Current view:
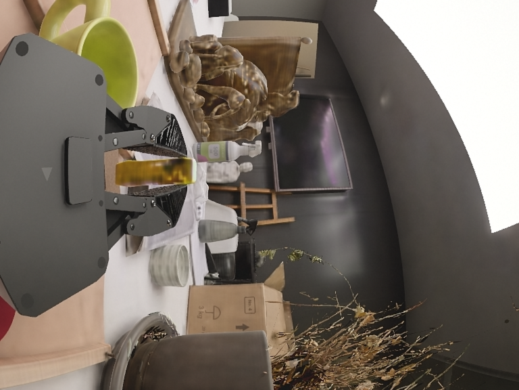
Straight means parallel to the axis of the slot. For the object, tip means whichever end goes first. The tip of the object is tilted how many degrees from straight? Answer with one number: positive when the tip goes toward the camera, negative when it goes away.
-11°
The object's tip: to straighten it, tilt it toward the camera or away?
Toward, by 11°.
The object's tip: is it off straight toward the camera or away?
Away, by 11°.
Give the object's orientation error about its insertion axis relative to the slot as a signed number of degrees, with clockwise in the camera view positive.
6°
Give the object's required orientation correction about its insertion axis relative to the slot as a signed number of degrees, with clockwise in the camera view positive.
-6°
